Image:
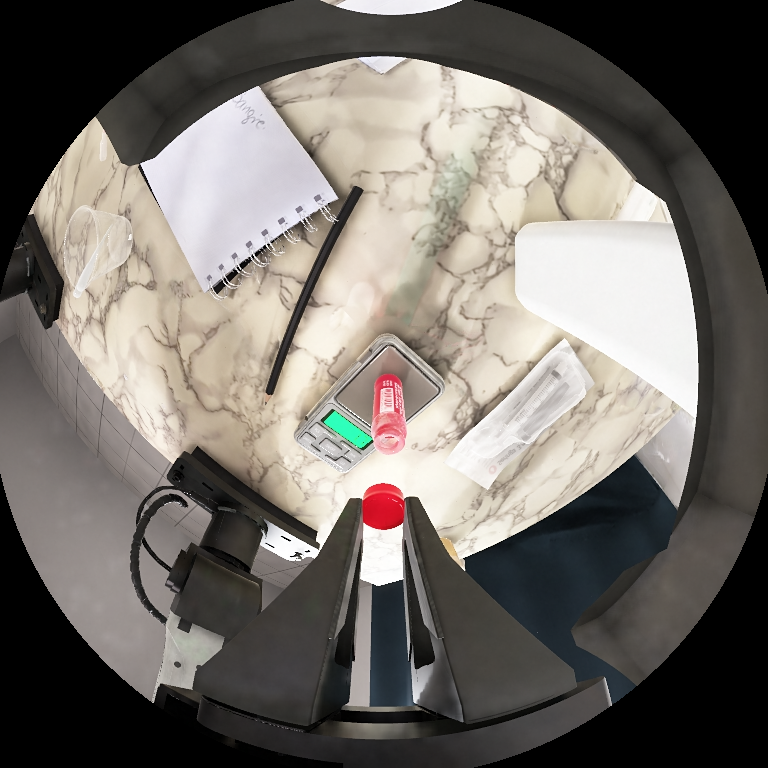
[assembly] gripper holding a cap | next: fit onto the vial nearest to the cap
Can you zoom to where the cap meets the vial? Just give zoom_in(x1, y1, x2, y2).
zoom_in(330, 400, 490, 560)
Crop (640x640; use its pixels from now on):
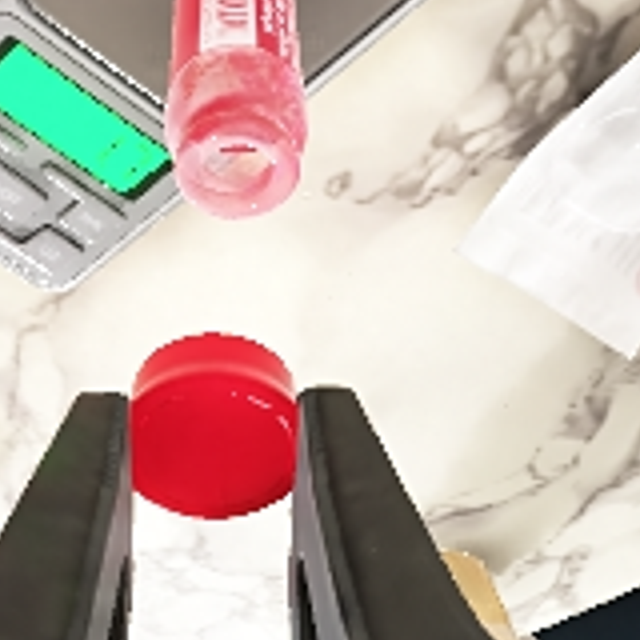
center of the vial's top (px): (237, 176)
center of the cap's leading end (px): (213, 395)
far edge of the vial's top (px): (237, 223)
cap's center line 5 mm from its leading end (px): (213, 427)
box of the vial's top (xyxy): [174, 127, 300, 222]
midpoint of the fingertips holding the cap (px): (213, 426)
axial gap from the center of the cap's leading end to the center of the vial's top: 35.4 mm
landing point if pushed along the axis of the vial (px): (215, 167)
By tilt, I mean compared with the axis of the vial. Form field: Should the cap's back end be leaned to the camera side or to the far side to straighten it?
The back end should be leaned 14° to the far side.
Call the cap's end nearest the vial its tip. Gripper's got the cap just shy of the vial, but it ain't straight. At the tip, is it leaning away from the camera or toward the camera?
Away
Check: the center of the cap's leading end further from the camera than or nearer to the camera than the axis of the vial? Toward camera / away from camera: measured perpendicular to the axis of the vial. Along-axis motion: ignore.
nearer
